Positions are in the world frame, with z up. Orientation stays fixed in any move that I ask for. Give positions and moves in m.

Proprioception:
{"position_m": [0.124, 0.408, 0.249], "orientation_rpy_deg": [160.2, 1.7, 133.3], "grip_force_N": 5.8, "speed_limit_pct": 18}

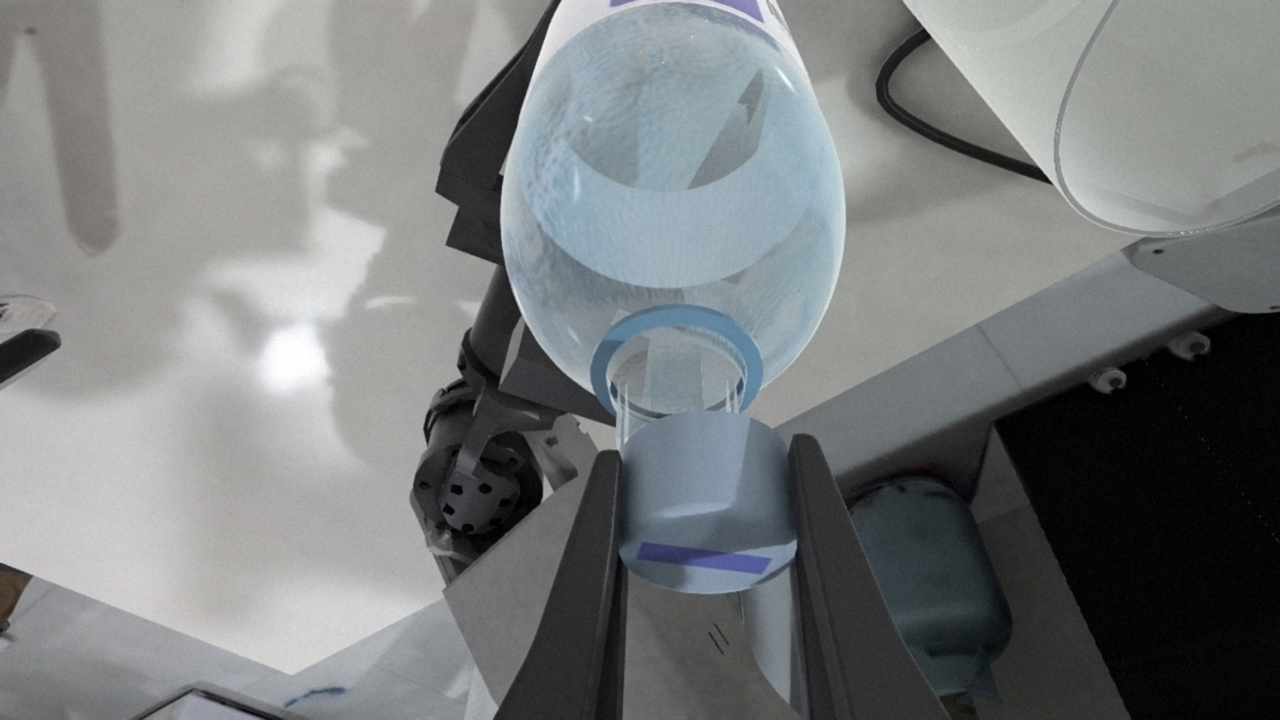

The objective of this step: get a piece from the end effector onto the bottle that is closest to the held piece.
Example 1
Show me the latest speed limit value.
18%

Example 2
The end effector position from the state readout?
[0.124, 0.408, 0.249]

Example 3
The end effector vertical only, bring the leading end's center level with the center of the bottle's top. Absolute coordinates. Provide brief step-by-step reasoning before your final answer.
Now at [0.124, 0.408, 0.249]
Move by [0.000, 0.000, -0.002]
x: 0.124 + 0.000 = 0.124
y: 0.408 + 0.000 = 0.408
z: 0.249 - 0.002 = 0.247
Answer: [0.124, 0.408, 0.247]
